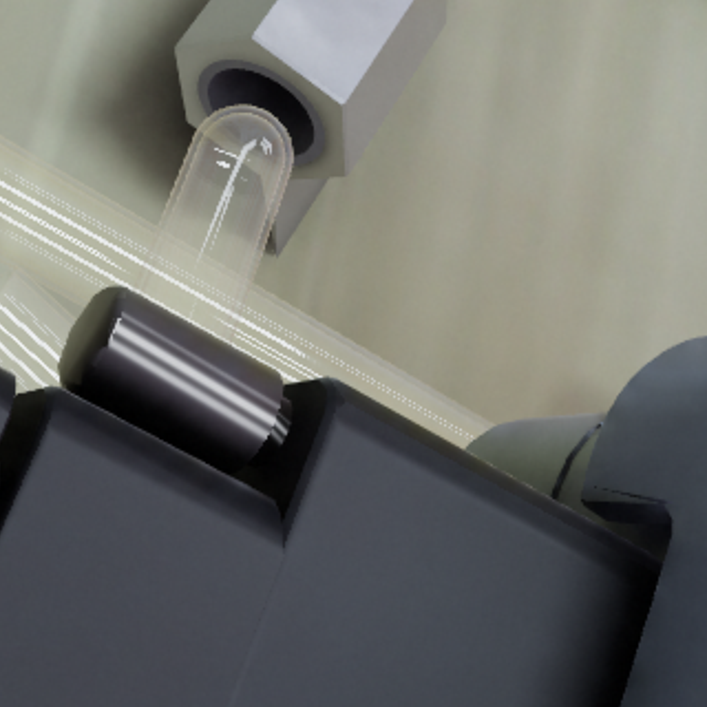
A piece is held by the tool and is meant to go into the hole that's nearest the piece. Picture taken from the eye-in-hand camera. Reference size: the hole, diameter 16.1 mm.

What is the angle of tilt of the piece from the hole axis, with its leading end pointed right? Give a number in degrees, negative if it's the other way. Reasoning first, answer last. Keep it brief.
Leading end at (256, 114)
20 mm back along its center line: (209, 242)
If it were straight, that would be at (181, 222)
The difference has a component of 34.0 px right
At about 7.83 px/mm, that's 34.0 / 7.83 = 4.3 mm
Its rear end leans asin(4.3 / 20) = 12° that way, so its leading end points left
Answer: -12
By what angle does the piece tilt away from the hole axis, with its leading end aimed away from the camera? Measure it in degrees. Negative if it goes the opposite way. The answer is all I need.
-3
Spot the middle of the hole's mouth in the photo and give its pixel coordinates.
(260, 113)
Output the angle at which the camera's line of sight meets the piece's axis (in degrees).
59
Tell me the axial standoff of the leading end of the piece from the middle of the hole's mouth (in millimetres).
1.1
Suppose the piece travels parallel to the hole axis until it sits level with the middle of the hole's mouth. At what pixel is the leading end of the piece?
(260, 109)
